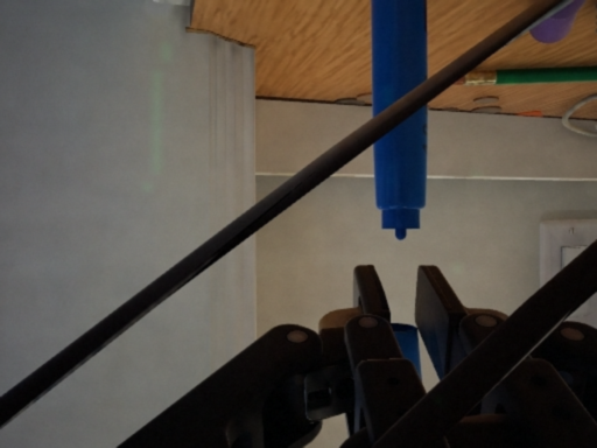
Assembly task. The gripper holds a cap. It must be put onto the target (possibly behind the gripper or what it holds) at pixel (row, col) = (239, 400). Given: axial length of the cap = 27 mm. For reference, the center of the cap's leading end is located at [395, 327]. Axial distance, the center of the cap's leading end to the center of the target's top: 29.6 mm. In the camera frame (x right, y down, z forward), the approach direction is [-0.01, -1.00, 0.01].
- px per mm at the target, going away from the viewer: 0.1
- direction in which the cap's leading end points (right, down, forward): [-0.01, -1.00, 0.00]
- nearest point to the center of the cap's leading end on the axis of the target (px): [401, 329]
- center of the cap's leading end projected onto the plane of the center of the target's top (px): [394, 239]
